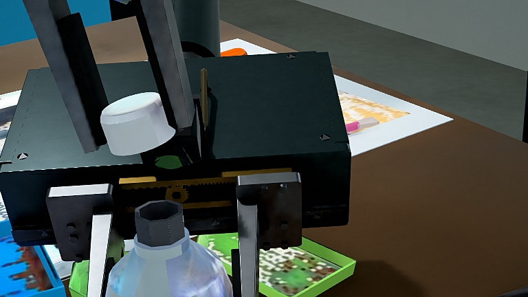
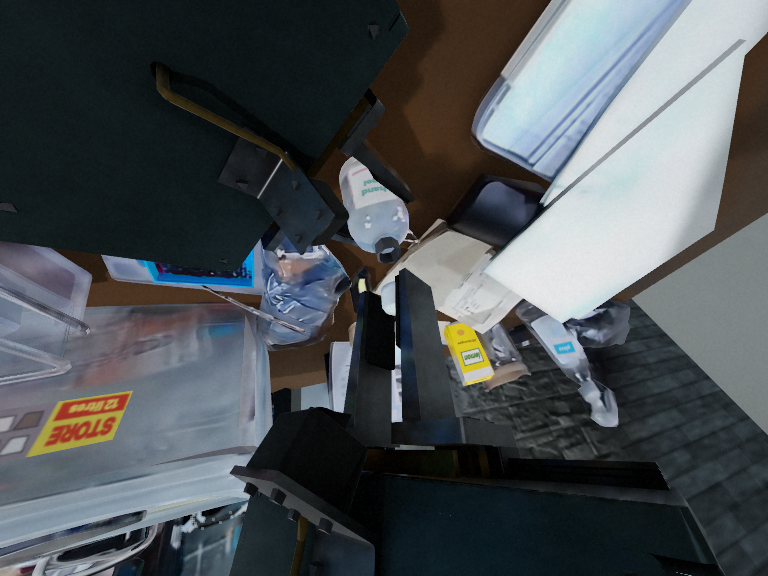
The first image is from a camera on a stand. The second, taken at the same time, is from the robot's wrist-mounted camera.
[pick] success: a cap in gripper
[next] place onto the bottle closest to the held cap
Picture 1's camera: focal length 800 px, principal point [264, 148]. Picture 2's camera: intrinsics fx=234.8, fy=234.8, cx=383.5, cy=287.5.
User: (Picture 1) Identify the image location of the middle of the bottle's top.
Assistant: [158, 210]
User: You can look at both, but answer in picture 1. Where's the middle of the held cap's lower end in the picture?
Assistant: [143, 140]
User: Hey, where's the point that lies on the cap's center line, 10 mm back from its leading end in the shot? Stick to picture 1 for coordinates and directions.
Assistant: [133, 112]
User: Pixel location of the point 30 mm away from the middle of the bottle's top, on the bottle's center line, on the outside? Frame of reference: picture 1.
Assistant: [148, 128]
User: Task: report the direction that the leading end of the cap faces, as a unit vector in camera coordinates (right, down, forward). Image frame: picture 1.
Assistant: [0.26, 0.89, 0.37]
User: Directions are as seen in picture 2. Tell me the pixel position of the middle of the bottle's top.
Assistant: [389, 255]
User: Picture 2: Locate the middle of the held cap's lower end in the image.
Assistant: [399, 289]
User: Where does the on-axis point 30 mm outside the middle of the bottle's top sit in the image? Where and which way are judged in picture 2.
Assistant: [401, 291]
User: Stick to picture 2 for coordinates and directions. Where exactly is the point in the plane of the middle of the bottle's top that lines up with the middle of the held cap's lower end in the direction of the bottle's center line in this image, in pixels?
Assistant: [388, 258]
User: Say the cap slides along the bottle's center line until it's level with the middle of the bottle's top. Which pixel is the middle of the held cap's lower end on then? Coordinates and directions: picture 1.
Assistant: [152, 213]
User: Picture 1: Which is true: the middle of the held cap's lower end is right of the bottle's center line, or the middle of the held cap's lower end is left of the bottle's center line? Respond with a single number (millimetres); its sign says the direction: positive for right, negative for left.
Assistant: -2.2
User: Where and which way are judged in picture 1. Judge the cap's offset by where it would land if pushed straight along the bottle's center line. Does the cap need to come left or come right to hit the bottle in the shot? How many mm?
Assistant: Right, 2.2 mm
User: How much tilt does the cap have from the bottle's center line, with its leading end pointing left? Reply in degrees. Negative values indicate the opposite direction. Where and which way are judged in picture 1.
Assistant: -11
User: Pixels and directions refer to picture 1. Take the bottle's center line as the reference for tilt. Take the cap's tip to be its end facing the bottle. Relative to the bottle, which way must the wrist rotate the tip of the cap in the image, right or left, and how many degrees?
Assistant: Left, 11 degrees
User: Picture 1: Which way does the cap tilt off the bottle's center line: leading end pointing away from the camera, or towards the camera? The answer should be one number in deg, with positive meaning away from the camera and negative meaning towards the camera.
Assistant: -3
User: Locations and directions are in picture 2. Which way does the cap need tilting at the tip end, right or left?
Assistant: Left
